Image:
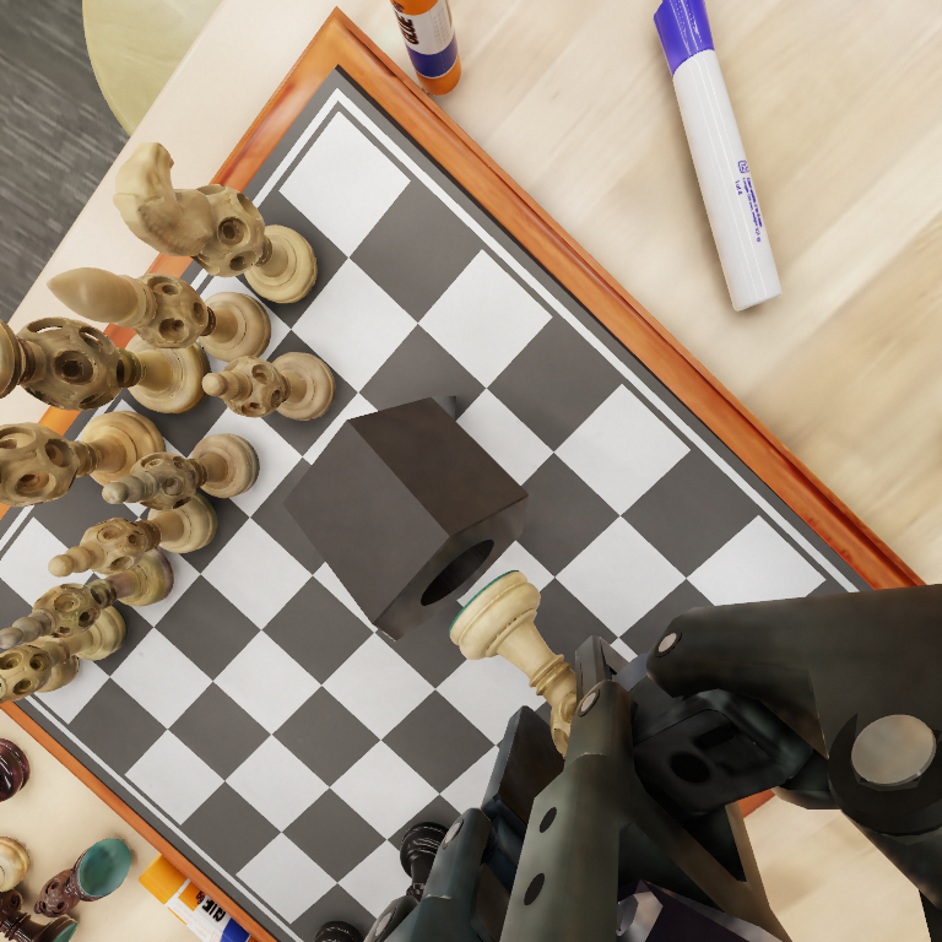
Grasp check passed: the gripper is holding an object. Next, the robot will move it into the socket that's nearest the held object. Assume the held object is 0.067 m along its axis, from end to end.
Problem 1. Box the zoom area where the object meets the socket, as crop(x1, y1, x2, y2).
crop(340, 470, 610, 740)
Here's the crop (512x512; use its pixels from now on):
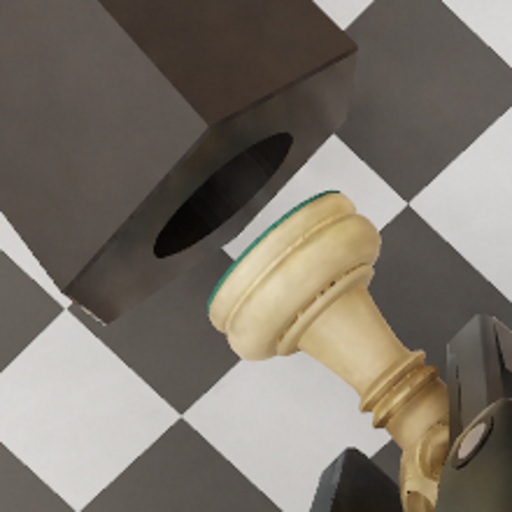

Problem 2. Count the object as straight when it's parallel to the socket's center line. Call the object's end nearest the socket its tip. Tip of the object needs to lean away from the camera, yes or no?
No

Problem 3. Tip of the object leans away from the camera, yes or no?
Yes

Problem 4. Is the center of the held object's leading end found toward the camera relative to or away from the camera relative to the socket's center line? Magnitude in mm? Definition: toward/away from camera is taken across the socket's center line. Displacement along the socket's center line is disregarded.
Toward, 1 mm

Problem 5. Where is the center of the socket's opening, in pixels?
(226, 194)

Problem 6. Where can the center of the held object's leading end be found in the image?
(275, 251)

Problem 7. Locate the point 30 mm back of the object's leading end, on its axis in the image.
(418, 415)

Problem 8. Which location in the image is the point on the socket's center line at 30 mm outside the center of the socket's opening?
(359, 348)

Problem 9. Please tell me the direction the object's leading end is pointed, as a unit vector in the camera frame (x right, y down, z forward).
[-0.64, -0.62, 0.46]

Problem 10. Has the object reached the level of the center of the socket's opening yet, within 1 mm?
No

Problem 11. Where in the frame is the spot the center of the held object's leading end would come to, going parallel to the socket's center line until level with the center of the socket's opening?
(225, 194)

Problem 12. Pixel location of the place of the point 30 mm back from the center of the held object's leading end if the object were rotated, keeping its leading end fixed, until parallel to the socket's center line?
(417, 416)
